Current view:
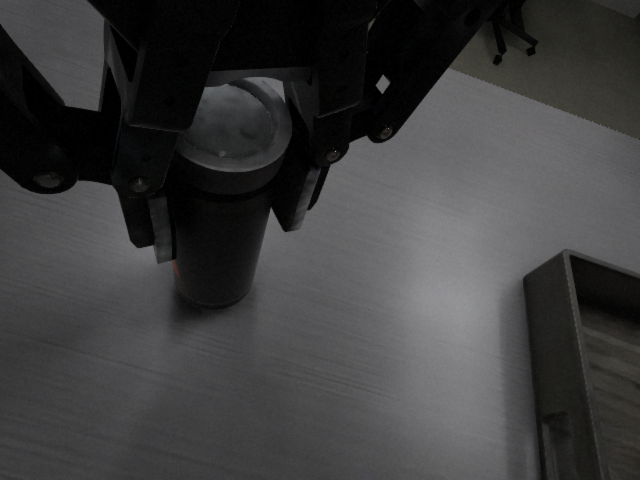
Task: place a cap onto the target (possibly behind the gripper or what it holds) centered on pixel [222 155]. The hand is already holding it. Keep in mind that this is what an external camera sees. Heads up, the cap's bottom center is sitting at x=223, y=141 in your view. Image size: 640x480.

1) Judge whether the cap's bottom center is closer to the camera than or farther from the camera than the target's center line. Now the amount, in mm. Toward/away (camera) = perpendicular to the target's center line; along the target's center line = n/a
0 mm
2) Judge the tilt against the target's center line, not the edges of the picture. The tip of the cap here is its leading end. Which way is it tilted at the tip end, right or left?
left
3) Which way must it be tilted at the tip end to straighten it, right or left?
right
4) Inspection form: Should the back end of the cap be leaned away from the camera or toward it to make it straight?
The back end should be leaned 6° away from the camera.
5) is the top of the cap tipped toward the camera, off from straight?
yes
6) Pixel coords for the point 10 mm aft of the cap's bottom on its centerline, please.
x=226, y=120
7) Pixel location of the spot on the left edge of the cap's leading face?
x=157, y=131
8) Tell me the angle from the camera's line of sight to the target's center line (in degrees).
43°
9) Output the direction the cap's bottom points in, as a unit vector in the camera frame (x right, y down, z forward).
[-0.30, 0.42, 0.85]
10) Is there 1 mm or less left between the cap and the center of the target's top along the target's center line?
No
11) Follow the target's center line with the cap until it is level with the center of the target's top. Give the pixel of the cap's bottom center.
x=222, y=155
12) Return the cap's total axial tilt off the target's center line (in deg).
7°
